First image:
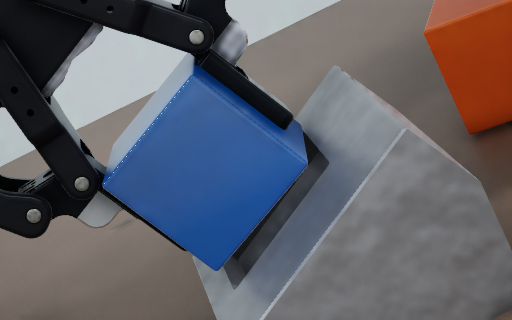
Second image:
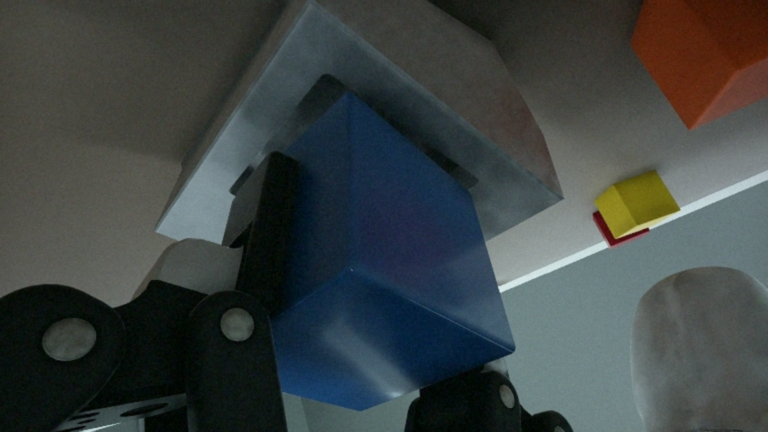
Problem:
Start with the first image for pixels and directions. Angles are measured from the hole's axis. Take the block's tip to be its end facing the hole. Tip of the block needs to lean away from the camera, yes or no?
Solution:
Yes
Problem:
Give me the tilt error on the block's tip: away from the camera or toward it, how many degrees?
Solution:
Toward the camera, 5°
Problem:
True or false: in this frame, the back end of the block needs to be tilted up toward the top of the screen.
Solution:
False
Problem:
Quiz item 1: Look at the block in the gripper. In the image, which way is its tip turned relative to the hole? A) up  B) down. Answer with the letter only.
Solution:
B
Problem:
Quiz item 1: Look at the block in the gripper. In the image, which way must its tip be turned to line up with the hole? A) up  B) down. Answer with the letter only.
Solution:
A
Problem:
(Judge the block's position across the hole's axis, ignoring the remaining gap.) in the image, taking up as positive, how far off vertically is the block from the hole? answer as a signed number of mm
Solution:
+1 mm
